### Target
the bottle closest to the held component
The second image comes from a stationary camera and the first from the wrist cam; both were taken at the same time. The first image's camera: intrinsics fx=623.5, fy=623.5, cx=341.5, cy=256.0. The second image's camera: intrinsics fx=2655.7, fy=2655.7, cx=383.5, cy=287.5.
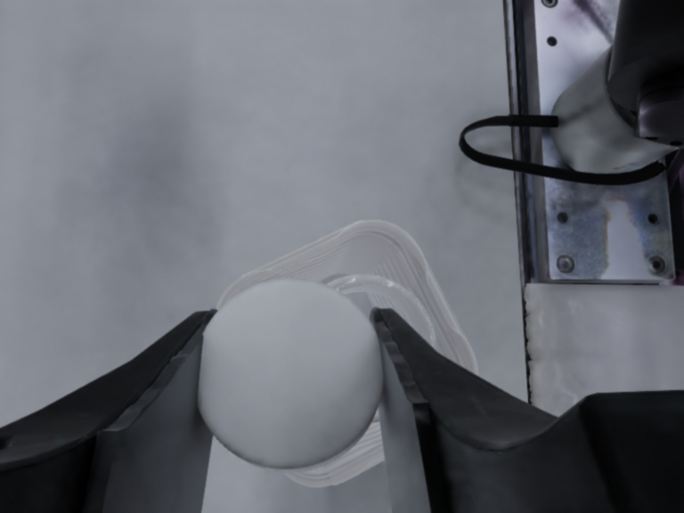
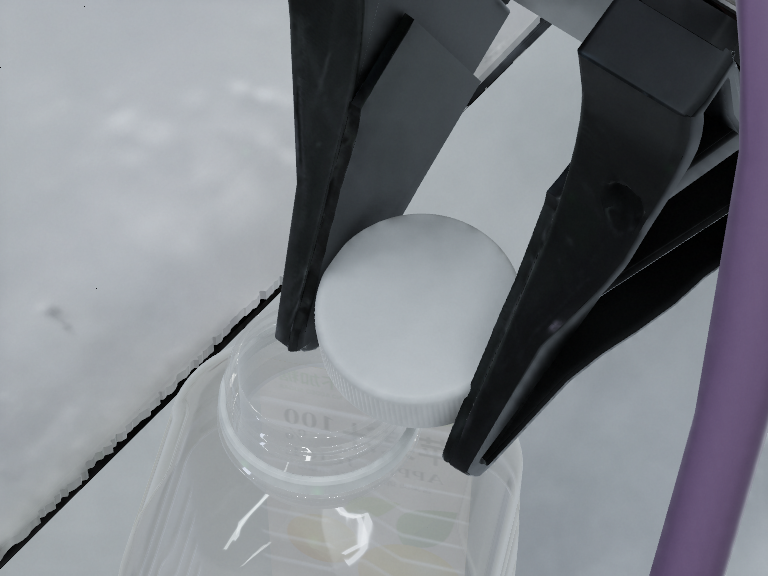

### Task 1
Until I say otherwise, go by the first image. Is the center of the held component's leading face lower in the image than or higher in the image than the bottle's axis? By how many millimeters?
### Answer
lower, 7.2 mm

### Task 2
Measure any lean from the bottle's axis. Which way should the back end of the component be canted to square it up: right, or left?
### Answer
It should be canted right.

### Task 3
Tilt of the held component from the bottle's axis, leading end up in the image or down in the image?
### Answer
down

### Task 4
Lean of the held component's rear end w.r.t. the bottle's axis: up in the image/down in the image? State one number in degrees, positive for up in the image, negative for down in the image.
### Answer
12.1
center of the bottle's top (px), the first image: [370, 346]
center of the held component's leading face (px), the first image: [292, 378]
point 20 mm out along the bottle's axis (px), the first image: [382, 345]
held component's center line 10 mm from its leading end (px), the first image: [289, 369]
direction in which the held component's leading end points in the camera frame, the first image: [-0.02, 0.36, 0.93]
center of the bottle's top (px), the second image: [318, 364]
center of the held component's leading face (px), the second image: [422, 331]
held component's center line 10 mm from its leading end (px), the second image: [419, 310]
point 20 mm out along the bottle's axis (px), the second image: [316, 304]
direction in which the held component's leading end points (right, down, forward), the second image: [0.08, 0.41, 0.91]
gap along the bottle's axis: 21.2 mm
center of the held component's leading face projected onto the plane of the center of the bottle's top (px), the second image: [420, 394]
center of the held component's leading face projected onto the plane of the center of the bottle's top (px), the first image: [291, 375]

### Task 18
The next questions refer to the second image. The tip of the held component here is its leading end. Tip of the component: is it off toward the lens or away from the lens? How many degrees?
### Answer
Away from the lens, 11.9°
